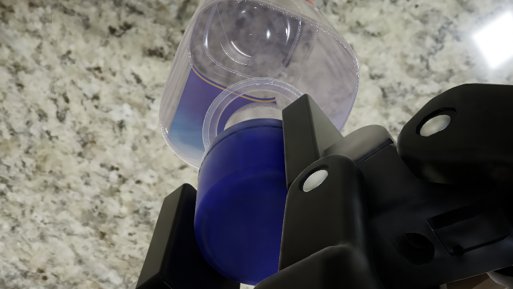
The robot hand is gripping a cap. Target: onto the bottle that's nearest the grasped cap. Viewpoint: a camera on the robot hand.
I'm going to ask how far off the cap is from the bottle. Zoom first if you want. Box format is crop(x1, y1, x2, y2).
crop(150, 30, 380, 260)
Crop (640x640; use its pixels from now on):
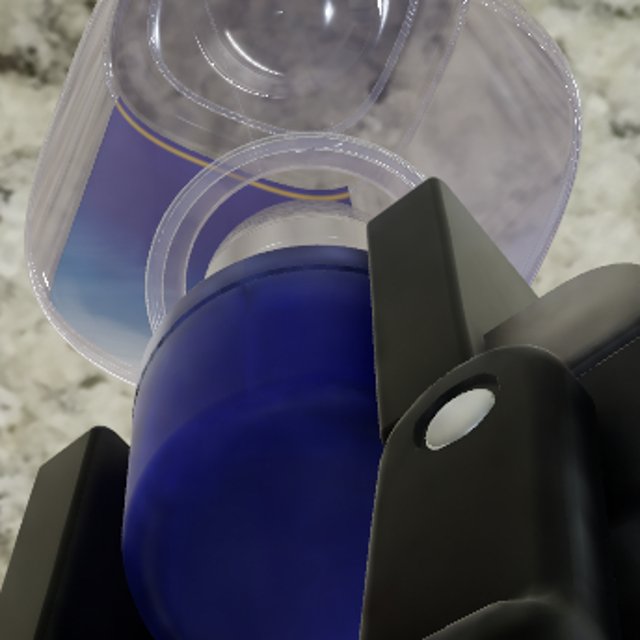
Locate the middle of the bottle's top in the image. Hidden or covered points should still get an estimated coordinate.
(316, 367)
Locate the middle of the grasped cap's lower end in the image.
(314, 405)
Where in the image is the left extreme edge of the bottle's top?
(174, 380)
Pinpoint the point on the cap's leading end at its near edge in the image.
(300, 243)
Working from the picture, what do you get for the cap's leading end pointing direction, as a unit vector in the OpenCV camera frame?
[-0.03, -0.47, 0.88]
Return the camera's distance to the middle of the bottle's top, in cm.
13.7 cm
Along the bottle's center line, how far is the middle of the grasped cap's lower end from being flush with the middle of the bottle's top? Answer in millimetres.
7 mm
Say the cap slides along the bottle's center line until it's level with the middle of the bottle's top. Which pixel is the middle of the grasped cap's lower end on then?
(312, 370)
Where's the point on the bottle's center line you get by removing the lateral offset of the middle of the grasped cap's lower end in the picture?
(319, 402)
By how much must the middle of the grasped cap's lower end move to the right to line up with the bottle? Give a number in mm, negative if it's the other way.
0
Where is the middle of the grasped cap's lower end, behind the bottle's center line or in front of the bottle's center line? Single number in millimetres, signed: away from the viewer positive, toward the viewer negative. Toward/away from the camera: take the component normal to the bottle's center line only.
0
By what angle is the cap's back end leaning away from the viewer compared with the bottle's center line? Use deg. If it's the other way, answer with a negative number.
6
